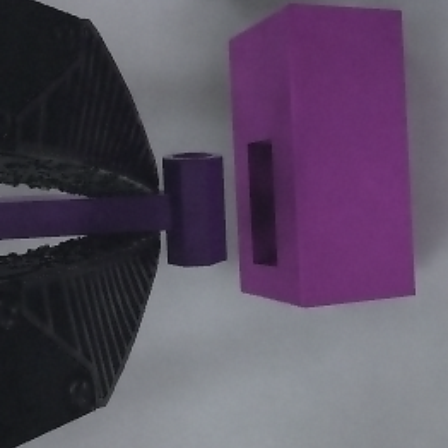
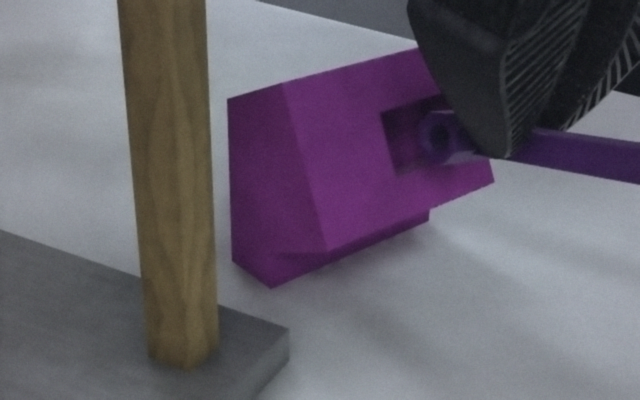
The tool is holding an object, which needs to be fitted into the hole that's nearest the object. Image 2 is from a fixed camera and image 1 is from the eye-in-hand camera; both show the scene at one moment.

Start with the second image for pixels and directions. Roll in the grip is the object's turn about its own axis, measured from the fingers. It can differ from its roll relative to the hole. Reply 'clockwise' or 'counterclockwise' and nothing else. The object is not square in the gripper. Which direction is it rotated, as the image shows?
clockwise

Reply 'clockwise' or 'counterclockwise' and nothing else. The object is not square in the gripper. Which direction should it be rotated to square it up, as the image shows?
counterclockwise

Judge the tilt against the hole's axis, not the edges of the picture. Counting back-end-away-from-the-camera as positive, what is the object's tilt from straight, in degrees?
2 degrees

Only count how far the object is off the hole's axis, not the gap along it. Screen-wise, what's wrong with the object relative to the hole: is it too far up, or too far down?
It's too far down on the screen.

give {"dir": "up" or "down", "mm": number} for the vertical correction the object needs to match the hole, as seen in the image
{"dir": "up", "mm": 1}

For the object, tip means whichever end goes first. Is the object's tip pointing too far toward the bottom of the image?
No

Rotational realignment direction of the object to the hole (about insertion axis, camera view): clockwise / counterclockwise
counterclockwise

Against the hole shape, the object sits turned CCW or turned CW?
CW

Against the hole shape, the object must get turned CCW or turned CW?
CCW
